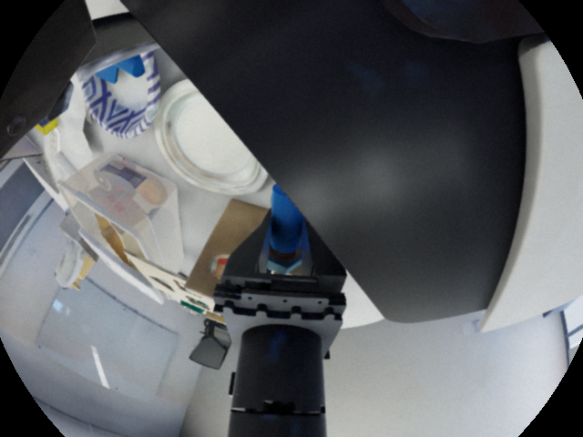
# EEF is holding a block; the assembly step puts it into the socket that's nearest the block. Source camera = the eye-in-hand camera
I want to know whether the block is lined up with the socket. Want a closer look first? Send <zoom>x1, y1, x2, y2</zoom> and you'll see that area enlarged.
<zoom>240, 180, 340, 280</zoom>
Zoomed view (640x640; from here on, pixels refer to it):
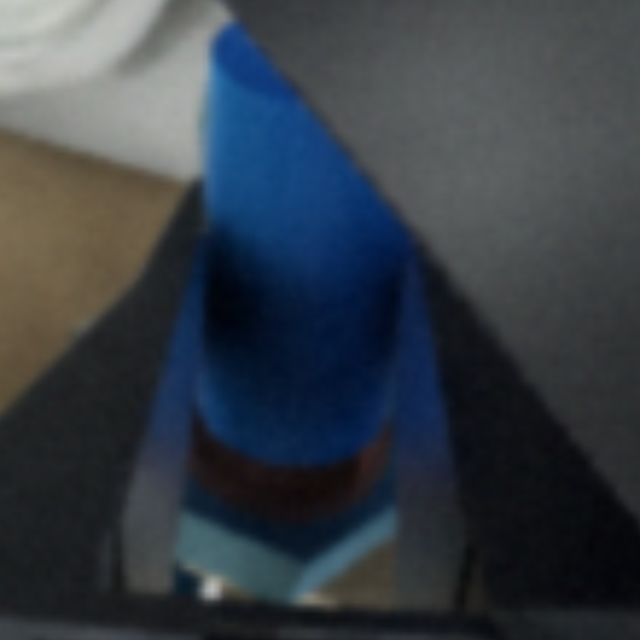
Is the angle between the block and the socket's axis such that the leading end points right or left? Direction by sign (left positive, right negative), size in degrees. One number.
-13
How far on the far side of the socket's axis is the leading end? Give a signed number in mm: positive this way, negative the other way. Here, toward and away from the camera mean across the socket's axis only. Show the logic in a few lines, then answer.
Leading end at (293, 402), socket at (280, 420)
Gap along the axis ≈ 8.7 mm
Pushed straight in, it lands at (281, 430)
Its miss has a component of 9.3 px to the near side
Scale that way ≈ 5.25 px/mm
Offset = 9.3 / 5.25 = 1.8 mm
So: -1.8
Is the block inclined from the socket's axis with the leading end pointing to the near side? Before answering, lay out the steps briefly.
Leading end at (293, 402)
30 mm back along its center line: (307, 241)
If it were straight, that would be at (338, 288)
The difference has a component of 39.6 px to the far side
At about 5.54 px/mm, that's 39.6 / 5.54 = 7.1 mm
Its rear end leans asin(7.1 / 30) = 14° that way, so its leading end points to the near side
So: yes
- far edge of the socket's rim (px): (309, 347)
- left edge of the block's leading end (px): (201, 382)
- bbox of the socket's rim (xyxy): [184, 339, 374, 506]
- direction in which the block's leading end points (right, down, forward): [-0.08, 0.82, 0.56]
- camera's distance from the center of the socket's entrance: 22.2 cm
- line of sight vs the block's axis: 49°
